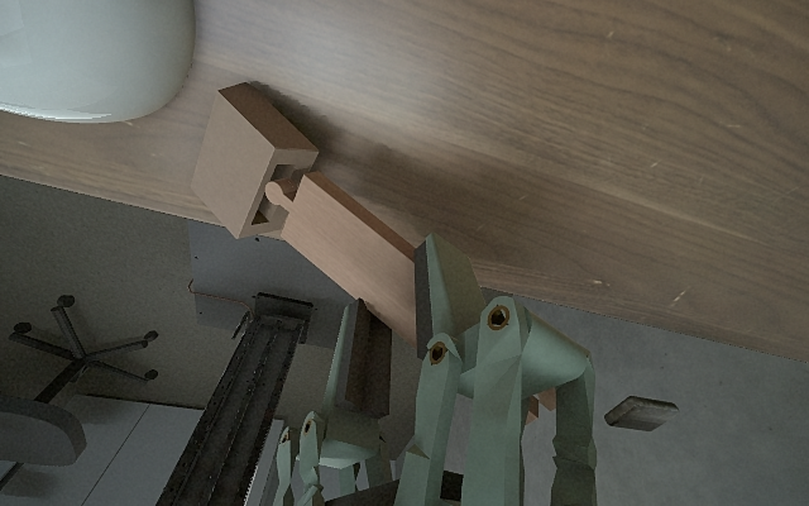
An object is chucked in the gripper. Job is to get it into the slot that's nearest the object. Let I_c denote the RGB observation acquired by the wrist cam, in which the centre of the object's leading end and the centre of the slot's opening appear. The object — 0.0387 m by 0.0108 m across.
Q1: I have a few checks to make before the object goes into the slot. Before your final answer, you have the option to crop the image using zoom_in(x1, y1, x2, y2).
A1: zoom_in(120, 30, 460, 370)
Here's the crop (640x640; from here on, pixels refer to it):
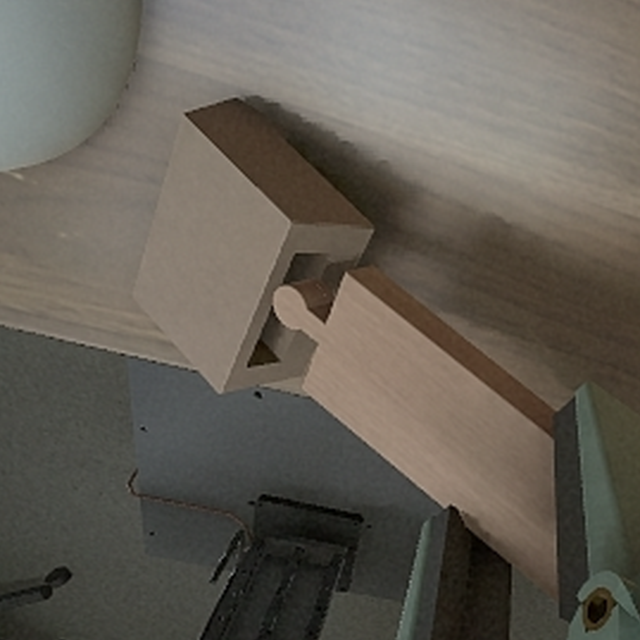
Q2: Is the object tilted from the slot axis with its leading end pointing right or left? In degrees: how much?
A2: 6° left
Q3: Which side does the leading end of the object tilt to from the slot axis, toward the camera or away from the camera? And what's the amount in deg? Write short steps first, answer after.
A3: If it were straight, the object would be seen about 55° from end-on
It's seen about 59° from end-on
Its rear end leans 59 - 55 = 4° away from the camera, so its leading end points toward the camera
Answer: 4° toward
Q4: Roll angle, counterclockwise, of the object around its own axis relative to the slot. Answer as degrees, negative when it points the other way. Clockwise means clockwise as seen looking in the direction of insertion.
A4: +4
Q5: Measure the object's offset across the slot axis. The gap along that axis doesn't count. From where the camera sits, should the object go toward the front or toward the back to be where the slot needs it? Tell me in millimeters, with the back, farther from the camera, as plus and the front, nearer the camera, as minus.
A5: +11.1 mm
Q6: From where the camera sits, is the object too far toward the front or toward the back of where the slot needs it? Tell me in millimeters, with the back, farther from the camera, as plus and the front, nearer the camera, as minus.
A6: -11.1 mm
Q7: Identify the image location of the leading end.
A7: (288, 290)
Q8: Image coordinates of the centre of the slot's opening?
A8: (287, 312)
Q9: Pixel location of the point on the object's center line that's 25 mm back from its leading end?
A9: (358, 347)
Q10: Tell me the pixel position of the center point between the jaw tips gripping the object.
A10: (530, 479)
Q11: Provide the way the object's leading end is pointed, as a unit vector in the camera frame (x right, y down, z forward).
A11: [-0.78, -0.62, 0.10]
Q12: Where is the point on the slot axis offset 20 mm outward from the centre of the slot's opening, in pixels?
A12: (332, 359)
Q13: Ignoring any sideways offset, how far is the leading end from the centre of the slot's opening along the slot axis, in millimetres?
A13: 2.7 mm
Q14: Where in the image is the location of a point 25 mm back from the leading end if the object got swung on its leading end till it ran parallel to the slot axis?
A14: (349, 353)
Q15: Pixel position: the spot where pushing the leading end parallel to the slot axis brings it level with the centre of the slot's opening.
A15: (282, 284)
